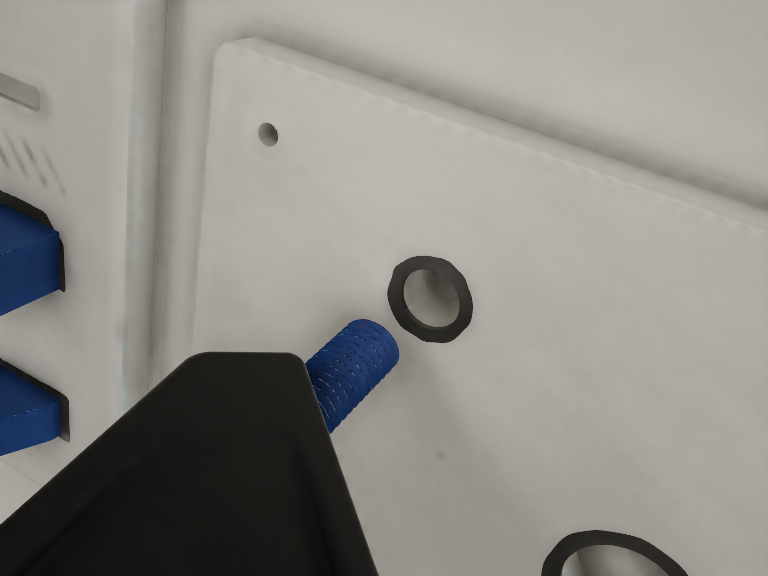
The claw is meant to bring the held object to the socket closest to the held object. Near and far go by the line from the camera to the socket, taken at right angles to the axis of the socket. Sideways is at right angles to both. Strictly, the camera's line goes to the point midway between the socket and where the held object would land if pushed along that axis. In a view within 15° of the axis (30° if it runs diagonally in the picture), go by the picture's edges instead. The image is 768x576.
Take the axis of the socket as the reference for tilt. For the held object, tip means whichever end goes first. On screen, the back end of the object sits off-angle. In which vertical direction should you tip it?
Up
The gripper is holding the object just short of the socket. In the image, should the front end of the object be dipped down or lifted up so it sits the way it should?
down
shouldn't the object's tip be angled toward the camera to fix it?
no
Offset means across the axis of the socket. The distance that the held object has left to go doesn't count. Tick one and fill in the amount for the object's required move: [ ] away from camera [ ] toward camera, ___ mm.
Toward camera, 4.5 mm
